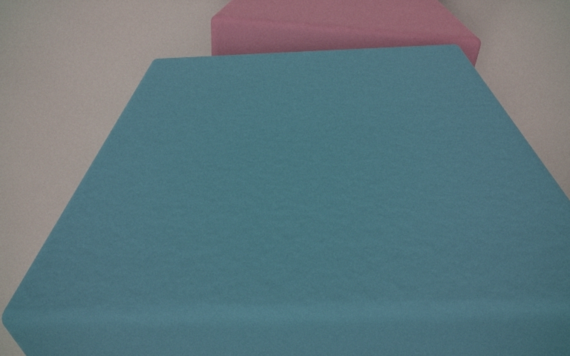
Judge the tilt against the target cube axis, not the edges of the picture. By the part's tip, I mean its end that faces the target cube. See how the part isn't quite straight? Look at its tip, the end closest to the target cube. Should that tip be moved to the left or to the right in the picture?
Right
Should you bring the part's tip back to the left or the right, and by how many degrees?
The right, 4°
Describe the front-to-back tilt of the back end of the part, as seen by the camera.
Leaning away from the camera
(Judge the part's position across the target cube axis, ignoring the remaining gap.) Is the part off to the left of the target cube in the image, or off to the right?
It's off to the left.
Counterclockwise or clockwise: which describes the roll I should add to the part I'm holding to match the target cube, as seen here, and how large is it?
Clockwise, 6°.
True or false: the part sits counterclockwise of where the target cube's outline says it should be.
True.
